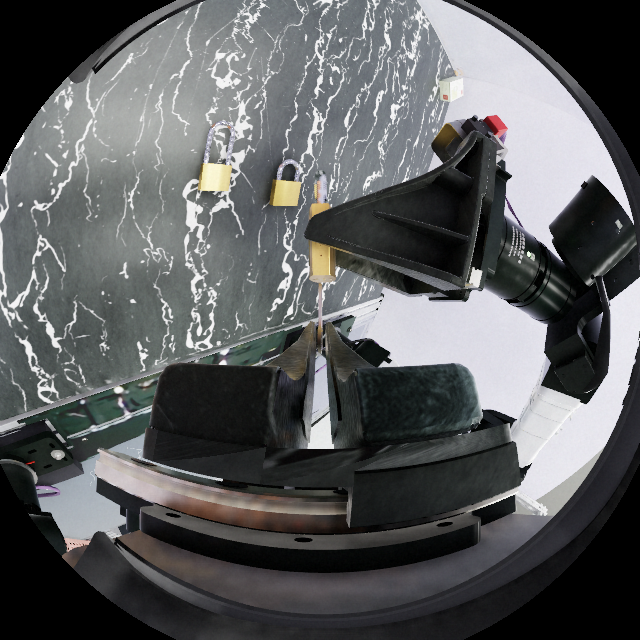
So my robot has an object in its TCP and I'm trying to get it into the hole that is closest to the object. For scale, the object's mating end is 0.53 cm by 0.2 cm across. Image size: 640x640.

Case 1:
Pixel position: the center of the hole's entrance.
(322, 279)
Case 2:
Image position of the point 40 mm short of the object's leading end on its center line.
(320, 350)
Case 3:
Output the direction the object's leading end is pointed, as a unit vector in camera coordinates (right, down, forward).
[0.00, -1.00, -0.02]
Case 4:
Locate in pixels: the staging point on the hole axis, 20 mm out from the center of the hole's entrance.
(323, 313)
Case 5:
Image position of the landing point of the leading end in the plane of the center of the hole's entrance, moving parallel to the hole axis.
(320, 280)
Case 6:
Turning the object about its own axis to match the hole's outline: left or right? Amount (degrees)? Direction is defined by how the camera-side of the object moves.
Unclear from this view: probably between 24° left and 28° right. A closer look or another angle would help.
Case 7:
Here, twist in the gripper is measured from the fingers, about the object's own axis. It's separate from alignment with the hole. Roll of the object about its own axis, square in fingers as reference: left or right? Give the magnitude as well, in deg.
Unclear from this view: probably between 34° left and 18° right. A closer look or another angle would help.
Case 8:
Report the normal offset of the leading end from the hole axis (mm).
2 mm
